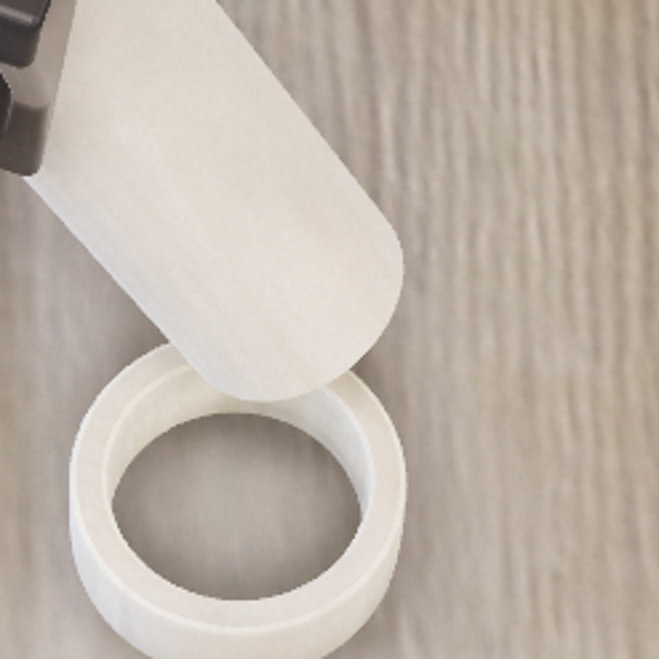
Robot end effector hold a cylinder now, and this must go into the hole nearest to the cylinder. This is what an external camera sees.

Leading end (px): (293, 297)
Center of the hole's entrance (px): (238, 476)
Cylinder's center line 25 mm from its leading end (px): (202, 188)
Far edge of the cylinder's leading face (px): (304, 197)
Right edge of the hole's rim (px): (373, 485)
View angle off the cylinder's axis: 42°
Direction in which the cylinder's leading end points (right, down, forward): [0.40, 0.53, 0.75]
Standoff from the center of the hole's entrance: 13.8 mm
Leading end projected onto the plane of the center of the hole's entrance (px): (289, 348)

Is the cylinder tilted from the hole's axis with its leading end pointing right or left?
Right

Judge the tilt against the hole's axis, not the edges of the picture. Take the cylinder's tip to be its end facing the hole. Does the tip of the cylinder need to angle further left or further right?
Further left

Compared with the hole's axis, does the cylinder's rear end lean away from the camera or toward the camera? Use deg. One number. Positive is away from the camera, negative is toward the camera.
5

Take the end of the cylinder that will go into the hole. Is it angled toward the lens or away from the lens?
Toward the lens

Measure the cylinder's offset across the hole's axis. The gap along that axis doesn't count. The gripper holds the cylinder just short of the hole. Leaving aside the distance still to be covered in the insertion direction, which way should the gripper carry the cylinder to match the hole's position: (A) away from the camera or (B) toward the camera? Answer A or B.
B

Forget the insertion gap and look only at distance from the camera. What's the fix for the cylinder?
Move it toward the camera.
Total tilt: 28°
